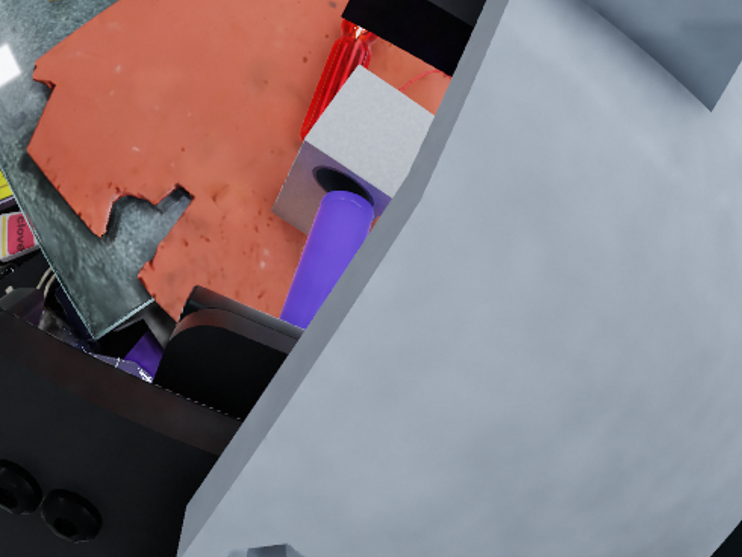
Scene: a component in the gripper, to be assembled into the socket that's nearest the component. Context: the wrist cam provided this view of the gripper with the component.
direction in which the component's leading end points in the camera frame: [0.25, -0.80, 0.54]
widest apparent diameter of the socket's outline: 62 px
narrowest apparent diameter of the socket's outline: 24 px

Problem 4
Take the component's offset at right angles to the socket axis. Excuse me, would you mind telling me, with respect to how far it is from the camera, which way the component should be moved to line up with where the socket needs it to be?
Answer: Nearer the camera

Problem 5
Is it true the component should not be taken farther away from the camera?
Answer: Yes
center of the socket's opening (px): [342, 188]
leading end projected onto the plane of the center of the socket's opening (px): [352, 199]

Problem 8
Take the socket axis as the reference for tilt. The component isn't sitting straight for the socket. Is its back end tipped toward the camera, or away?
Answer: Toward

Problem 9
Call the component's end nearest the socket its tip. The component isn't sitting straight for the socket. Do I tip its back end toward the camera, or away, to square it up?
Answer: Away
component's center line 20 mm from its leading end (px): [331, 256]

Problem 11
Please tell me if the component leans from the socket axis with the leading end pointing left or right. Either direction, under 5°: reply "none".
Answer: left
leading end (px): [348, 205]
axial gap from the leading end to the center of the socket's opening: 2.7 mm
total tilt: 18°
